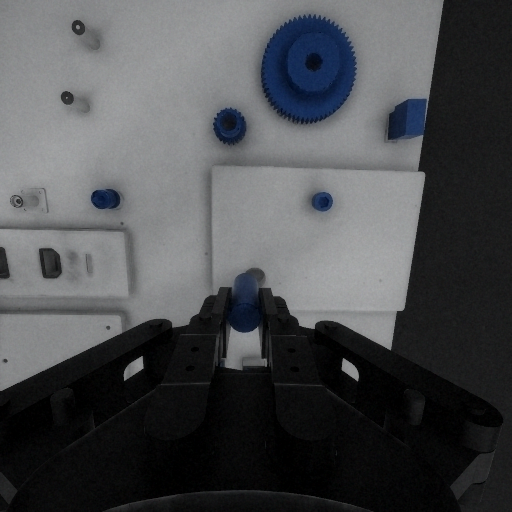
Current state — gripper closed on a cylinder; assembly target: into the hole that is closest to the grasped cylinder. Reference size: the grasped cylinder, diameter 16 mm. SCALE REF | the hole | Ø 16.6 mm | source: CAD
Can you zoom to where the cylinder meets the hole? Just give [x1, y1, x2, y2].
[200, 250, 300, 350]
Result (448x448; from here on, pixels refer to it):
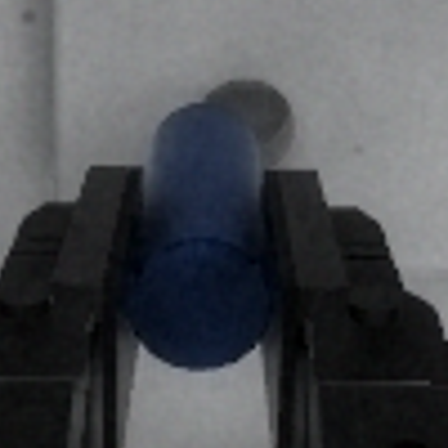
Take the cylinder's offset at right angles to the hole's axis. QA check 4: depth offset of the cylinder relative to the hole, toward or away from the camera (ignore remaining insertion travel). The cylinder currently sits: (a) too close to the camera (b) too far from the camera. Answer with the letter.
a
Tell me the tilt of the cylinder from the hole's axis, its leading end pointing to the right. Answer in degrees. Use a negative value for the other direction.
0.6
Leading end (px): [204, 152]
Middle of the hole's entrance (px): [244, 127]
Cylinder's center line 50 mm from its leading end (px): [200, 306]
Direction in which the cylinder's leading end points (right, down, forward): [-0.03, -0.24, 0.97]
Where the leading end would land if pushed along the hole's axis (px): [204, 110]
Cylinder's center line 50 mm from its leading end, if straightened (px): [204, 298]
